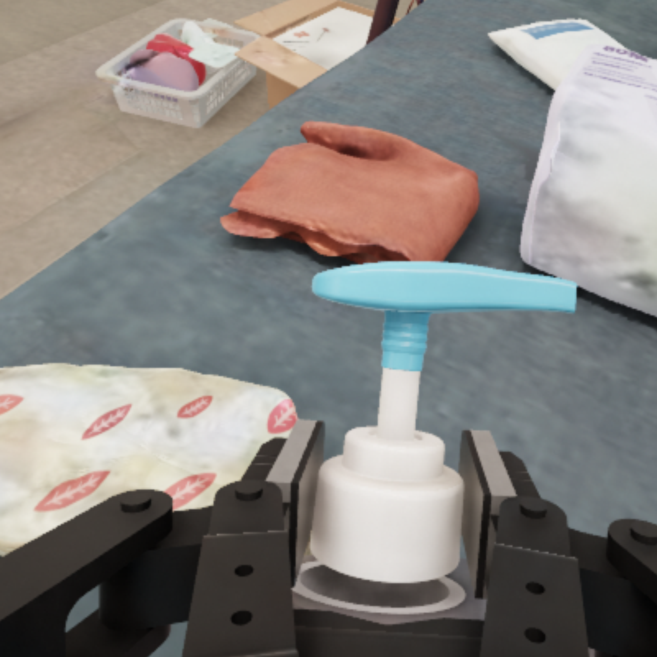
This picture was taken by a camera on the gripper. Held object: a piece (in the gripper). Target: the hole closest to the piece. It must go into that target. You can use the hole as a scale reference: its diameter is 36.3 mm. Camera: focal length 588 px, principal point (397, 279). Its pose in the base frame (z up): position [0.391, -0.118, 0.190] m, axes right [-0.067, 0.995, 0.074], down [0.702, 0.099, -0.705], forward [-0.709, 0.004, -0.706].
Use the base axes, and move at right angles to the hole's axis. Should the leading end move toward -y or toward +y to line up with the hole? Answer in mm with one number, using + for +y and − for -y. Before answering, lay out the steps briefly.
Move to the right ≈ -1.6 mm, along [0.01, 1.00, 0.02]
Move further from the camera ≈ 4.2 mm, along [-0.53, 0.02, -0.85]
y: -1.6 × 1.0 + 4.2 × 0.02 = -1.5 mm
Answer: -1.5

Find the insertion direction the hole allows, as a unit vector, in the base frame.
[0.85, 0.00, -0.53]

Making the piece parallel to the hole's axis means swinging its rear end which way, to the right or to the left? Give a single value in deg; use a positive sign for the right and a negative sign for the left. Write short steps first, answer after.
Leading end at (384, 549)
50 mm back along its center line: (404, 340)
If it were straight, that would be at (404, 341)
The difference has a component of 0.1 px to the left
At about 3.98 px/mm, that's 0.1 / 3.98 = 0.0 mm
Its rear end leans asin(0.0 / 50) = 0° that way
Answer: 0

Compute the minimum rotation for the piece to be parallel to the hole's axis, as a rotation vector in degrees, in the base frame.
[0, -9, 0]

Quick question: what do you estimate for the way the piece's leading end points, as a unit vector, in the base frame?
[0.76, 0.00, -0.65]

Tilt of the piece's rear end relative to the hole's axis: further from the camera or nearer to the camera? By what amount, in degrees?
9 deg nearer

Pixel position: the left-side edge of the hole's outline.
(300, 574)

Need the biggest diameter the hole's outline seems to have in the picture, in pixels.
151

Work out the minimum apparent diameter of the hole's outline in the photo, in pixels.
42

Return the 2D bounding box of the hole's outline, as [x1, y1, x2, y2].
[299, 562, 449, 607]

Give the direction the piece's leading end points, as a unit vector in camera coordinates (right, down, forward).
[-0.10, 0.99, -0.08]

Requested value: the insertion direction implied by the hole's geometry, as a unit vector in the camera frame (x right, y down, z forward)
[-0.10, 0.97, -0.23]

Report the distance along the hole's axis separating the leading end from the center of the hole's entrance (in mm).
8.4

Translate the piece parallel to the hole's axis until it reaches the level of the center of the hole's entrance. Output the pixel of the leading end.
(381, 588)
